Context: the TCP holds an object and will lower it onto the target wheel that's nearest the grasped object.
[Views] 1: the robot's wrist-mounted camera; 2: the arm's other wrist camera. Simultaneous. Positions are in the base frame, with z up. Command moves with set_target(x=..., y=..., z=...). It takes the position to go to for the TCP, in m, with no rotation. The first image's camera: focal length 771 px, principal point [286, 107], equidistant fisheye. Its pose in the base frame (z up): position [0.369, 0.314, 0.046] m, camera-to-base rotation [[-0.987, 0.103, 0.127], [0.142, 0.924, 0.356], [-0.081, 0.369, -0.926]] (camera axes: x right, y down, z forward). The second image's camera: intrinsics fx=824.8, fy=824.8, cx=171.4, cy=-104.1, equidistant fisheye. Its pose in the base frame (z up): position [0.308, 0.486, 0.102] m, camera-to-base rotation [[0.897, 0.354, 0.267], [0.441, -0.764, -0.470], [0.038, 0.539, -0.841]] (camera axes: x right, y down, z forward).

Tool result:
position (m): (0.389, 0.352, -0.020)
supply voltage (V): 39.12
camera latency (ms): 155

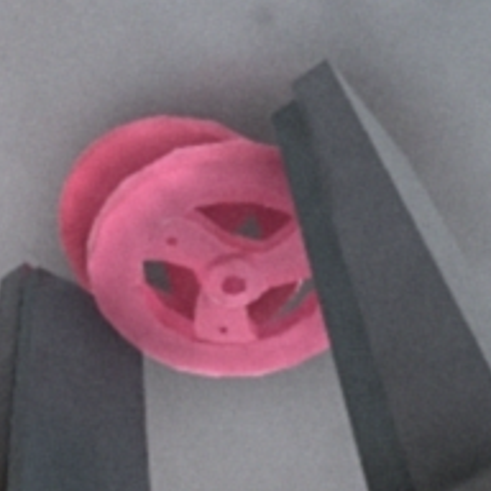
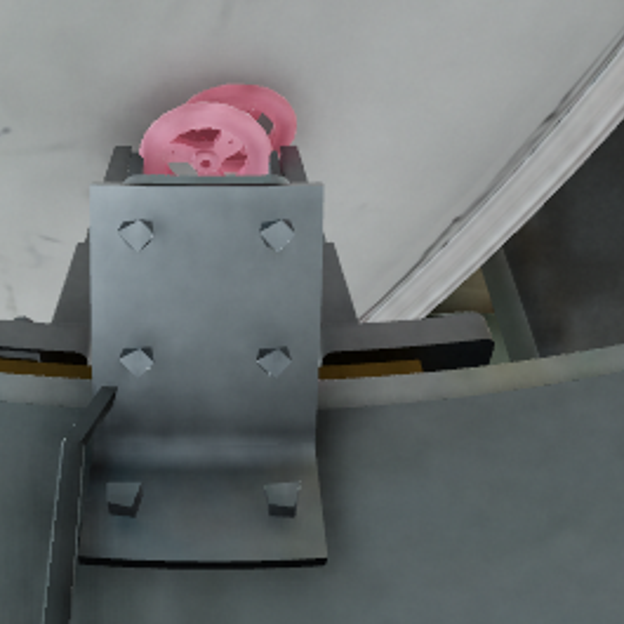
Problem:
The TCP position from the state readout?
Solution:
(0.389, 0.352, -0.020)
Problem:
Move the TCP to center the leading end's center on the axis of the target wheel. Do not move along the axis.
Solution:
set_target(x=0.397, y=0.354, z=-0.020)
